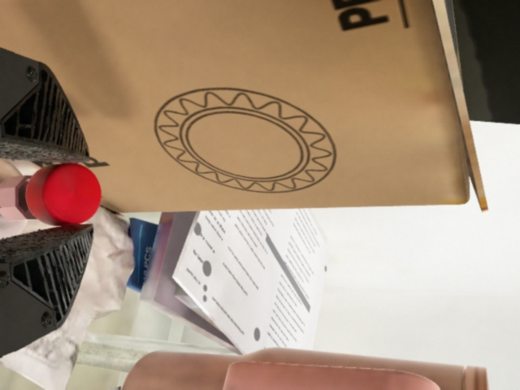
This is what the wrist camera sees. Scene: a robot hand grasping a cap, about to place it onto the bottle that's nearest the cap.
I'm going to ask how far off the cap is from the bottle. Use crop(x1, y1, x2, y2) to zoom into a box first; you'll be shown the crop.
crop(0, 130, 140, 270)
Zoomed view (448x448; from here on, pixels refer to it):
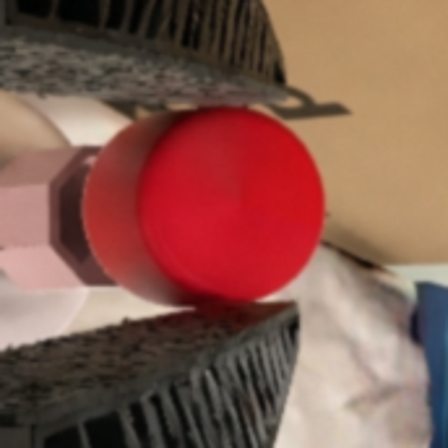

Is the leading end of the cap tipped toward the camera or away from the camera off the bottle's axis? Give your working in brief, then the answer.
If it were straight, the cap would be seen about 42° from end-on
It's seen about 26° from end-on
Its back end leans 42 - 26 = 16° toward the camera, so its leading end points away from the camera
Answer: away
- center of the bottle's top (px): [111, 215]
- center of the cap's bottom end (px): [177, 209]
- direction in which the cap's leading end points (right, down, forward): [-0.75, 0.04, 0.66]
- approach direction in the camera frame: [-0.90, 0.06, 0.43]
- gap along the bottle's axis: 11.2 mm
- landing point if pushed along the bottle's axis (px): [113, 214]
